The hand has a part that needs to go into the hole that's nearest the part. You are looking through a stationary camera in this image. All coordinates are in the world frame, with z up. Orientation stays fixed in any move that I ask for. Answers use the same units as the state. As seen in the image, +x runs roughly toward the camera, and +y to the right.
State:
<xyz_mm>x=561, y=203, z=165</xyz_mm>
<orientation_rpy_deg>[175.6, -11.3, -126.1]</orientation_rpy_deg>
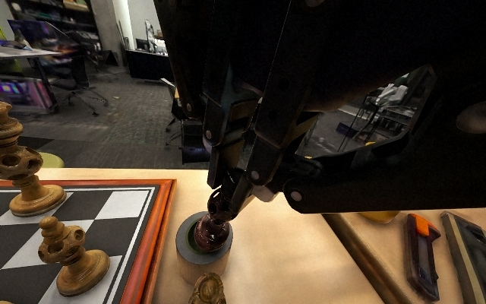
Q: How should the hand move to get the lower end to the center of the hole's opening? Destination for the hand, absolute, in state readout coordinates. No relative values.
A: x=559, y=198, z=159
